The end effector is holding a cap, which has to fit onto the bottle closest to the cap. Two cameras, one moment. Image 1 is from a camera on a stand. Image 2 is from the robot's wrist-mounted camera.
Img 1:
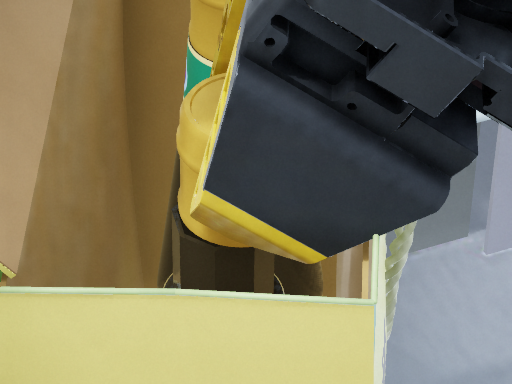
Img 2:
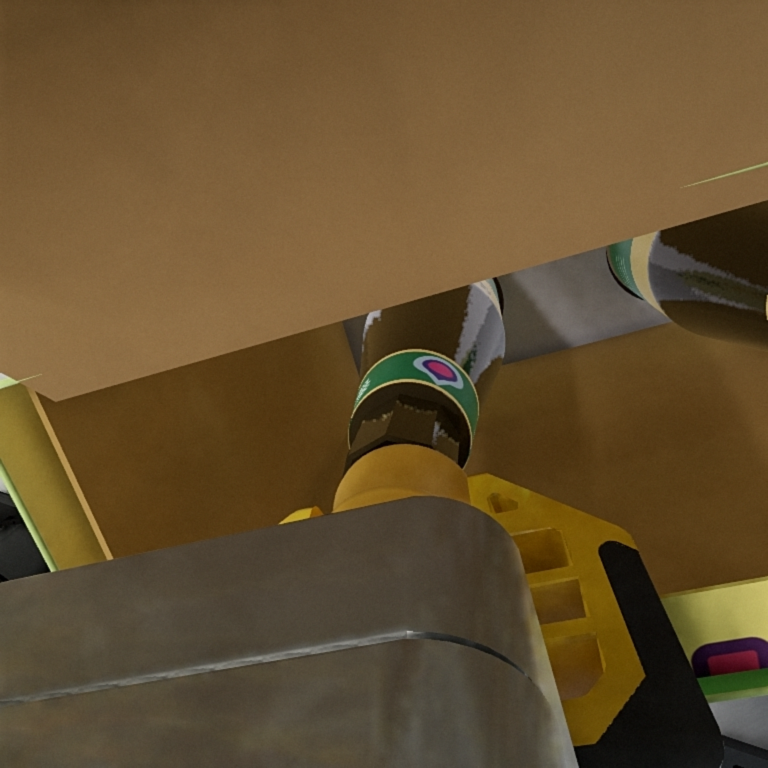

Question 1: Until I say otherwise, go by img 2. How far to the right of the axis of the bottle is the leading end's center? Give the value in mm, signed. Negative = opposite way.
3.5

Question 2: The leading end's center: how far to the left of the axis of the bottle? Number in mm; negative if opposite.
-3.5

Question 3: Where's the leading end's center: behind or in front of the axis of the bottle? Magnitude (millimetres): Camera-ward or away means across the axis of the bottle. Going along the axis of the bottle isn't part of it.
behind, 3.2 mm

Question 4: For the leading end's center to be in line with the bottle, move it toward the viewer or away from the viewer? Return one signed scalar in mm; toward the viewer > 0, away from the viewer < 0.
3.2
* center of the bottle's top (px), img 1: [223, 215]
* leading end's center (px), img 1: [240, 205]
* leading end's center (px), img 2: [407, 510]
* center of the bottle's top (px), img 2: [396, 490]
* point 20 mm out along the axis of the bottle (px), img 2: [385, 532]
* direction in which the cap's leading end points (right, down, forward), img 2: [0.12, -0.29, 0.95]
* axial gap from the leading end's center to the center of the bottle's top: 2.3 mm
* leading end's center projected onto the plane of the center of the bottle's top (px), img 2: [407, 506]
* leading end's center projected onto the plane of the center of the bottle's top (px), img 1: [240, 211]

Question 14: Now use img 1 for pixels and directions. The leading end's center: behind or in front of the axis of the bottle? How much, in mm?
behind, 1.3 mm
